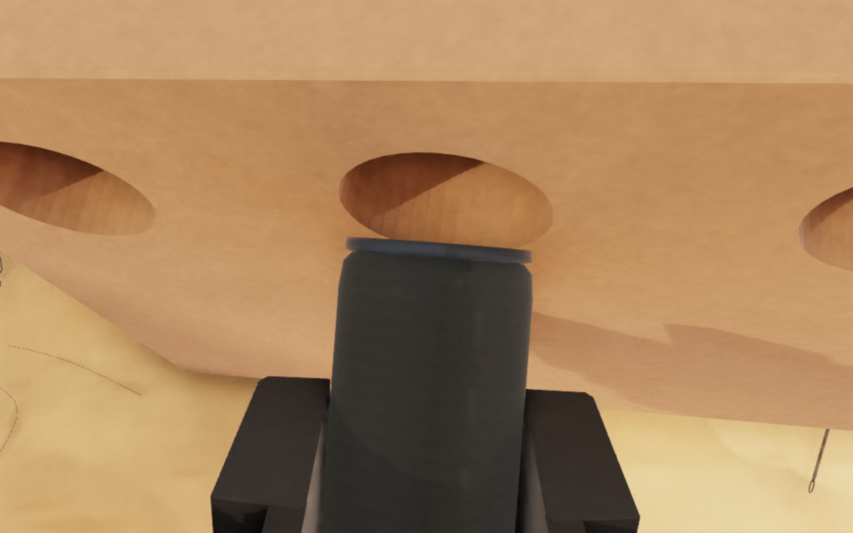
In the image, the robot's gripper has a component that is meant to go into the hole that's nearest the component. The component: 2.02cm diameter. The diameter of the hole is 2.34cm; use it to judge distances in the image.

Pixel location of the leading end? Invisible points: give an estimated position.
(439, 244)

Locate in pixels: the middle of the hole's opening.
(445, 208)

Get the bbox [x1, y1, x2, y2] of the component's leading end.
[345, 236, 533, 251]

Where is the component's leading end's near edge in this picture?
(442, 242)

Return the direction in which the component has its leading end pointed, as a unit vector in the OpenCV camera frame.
[0.08, -1.00, -0.01]

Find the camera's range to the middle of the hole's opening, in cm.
9.0 cm

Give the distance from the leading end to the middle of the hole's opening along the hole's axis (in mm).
5.1 mm

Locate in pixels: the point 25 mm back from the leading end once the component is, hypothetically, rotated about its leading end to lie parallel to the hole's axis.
(404, 488)

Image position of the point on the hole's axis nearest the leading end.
(439, 251)

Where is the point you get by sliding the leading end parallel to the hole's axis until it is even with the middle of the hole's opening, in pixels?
(445, 200)

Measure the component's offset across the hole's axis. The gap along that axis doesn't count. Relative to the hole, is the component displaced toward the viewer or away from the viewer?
Toward the viewer

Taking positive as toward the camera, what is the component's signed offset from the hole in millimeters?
+1.9 mm

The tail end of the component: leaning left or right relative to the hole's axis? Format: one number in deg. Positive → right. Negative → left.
3.7

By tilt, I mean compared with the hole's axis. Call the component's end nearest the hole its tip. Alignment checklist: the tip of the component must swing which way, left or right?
right

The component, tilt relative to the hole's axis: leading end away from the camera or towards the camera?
Towards

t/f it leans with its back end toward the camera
false
